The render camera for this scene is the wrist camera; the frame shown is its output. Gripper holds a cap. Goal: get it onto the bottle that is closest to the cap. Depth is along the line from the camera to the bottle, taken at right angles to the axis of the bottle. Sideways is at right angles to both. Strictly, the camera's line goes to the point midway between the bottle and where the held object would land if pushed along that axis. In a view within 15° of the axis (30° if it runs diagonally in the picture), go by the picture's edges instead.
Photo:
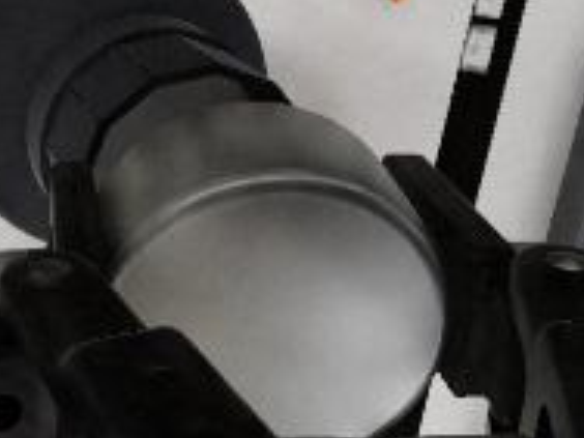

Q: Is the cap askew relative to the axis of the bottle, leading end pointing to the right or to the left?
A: Right
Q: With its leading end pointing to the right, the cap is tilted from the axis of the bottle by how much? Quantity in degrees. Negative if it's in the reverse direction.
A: 13.7
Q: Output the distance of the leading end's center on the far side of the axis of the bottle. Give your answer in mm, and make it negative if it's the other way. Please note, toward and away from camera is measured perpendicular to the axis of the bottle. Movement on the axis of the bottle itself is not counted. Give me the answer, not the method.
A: 3
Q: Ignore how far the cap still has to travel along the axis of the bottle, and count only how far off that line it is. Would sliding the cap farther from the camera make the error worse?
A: Yes
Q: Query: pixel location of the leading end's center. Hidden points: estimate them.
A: (242,248)
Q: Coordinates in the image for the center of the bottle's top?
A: (199,188)
